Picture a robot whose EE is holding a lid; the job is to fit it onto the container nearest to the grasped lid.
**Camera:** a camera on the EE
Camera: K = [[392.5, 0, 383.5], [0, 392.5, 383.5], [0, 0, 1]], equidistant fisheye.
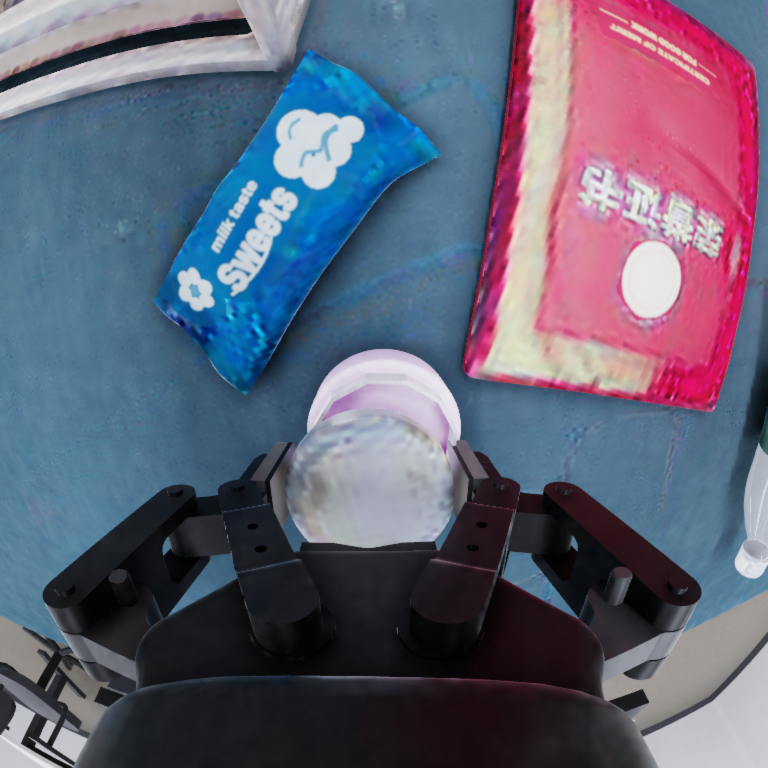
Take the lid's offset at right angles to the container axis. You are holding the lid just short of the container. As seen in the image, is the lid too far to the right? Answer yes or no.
No
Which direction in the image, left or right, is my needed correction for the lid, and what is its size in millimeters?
Right, 6 mm
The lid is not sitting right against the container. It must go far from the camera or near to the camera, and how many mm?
Near to the camera, by 13 mm.
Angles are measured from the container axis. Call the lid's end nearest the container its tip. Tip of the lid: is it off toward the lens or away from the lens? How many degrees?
Away from the lens, 6°
